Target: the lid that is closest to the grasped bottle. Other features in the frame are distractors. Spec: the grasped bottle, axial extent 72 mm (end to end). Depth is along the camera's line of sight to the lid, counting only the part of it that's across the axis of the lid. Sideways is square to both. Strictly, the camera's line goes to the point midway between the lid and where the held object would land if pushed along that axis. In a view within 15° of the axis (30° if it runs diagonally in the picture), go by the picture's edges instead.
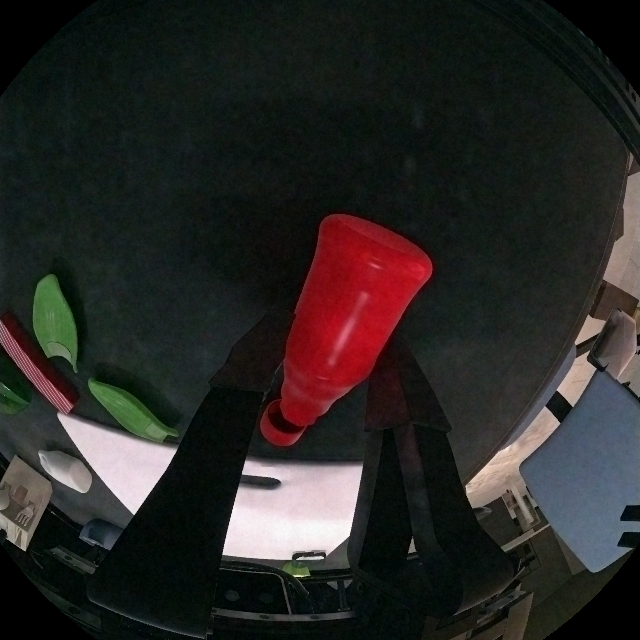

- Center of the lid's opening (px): (287, 416)
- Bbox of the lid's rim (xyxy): [268, 400, 304, 432]
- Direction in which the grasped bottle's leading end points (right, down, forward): [-0.33, 0.79, 0.52]
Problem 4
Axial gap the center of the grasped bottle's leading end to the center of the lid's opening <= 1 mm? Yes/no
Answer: No
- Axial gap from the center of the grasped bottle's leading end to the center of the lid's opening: 17.8 mm
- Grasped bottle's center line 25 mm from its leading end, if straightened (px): (324, 368)
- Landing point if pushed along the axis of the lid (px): (285, 431)
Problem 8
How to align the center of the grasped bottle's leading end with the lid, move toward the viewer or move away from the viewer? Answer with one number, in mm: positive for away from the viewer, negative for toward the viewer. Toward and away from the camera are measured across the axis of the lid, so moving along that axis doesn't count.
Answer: 7.4
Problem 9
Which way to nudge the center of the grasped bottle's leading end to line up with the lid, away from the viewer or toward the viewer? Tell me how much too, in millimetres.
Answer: 7.4 mm away
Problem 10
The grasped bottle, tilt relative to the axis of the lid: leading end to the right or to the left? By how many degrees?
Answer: 3 deg right
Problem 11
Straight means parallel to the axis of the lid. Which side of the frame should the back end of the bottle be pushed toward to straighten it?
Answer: Right
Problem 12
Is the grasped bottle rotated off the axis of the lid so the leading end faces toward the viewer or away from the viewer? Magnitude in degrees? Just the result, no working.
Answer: 0 deg
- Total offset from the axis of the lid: 8.0 mm
